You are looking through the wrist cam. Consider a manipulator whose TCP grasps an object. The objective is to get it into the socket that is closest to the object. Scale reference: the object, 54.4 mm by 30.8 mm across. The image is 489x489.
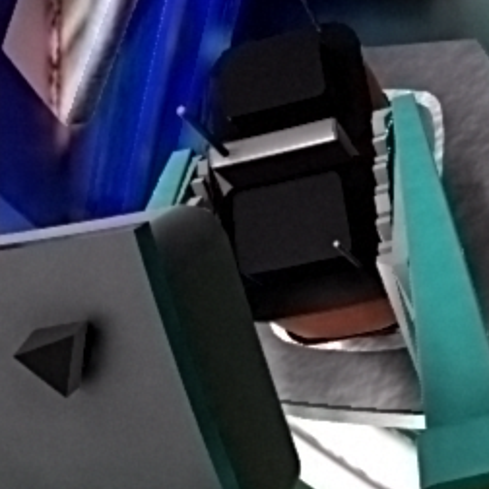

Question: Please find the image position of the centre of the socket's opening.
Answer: [358, 213]
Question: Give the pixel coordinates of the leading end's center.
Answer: [340, 212]
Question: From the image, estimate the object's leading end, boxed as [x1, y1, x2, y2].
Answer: [260, 84, 437, 349]
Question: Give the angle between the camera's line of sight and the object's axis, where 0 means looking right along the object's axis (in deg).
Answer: 23.1 degrees
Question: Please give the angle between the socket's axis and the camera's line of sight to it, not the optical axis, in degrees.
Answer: 26.6 degrees
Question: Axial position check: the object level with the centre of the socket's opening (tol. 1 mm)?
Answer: no
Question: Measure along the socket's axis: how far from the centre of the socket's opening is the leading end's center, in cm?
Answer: 1.15 cm
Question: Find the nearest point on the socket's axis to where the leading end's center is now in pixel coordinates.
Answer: [342, 194]
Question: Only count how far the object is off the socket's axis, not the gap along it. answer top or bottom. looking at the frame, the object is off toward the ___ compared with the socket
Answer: bottom
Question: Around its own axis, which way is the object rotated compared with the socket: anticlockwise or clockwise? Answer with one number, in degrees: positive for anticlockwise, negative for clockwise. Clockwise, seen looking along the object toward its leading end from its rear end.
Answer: +15.1
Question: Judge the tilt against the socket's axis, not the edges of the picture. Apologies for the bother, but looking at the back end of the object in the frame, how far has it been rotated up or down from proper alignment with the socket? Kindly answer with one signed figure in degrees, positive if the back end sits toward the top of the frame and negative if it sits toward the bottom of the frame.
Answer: -3.1°
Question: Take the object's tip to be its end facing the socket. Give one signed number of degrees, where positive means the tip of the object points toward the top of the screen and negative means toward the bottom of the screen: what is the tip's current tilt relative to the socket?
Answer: 3.1
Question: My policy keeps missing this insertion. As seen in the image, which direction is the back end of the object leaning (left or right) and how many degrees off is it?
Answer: Right, 3.0 degrees
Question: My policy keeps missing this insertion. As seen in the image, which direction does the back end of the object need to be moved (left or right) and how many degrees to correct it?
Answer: Left, 3.0 degrees
